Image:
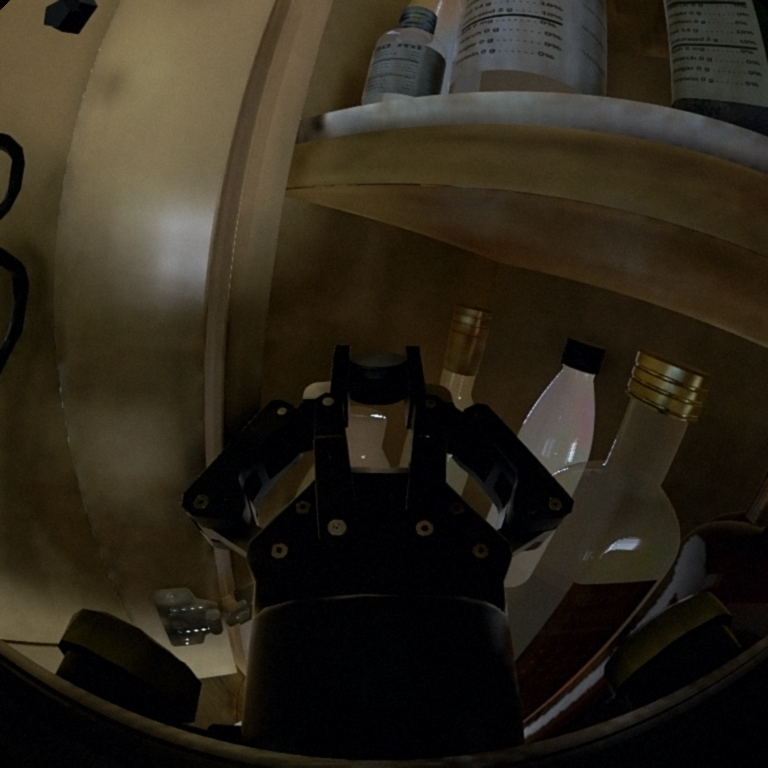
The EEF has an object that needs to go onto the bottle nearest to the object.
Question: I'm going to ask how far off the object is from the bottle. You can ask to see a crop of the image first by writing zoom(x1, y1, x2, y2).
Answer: zoom(330, 360, 430, 460)
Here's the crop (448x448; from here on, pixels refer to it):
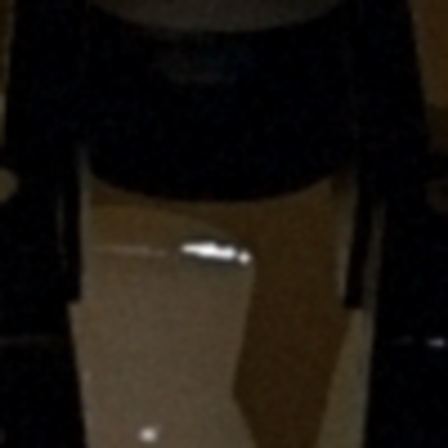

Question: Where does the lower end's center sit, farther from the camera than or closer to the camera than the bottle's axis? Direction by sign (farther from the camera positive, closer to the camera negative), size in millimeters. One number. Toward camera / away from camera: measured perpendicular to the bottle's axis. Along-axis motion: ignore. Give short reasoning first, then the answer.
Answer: Lower end at (208, 152), bottle at (149, 250)
Gap along the axis ≈ 13.1 mm
Pushed straight on, it lands at (189, 256)
Its miss has a component of 1.1 px farther from the camera
Scale that way ≈ 3.49 px/mm
Offset = 1.1 / 3.49 = 0.3 mm
Answer: +0.3

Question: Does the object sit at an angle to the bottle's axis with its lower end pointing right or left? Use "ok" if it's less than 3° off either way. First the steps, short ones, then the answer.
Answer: Lower end at (208, 152)
10 mm back along its center line: (210, 68)
If it were straight, that would be at (223, 69)
The difference has a component of 12.9 px left
At about 8.98 px/mm, that's 12.9 / 8.98 = 1.4 mm
Its tail end leans asin(1.4 / 10) = 8° that way, so its lower end points right
Answer: Right
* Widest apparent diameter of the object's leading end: 262 px
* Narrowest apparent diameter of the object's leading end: 98 px
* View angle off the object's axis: 68°
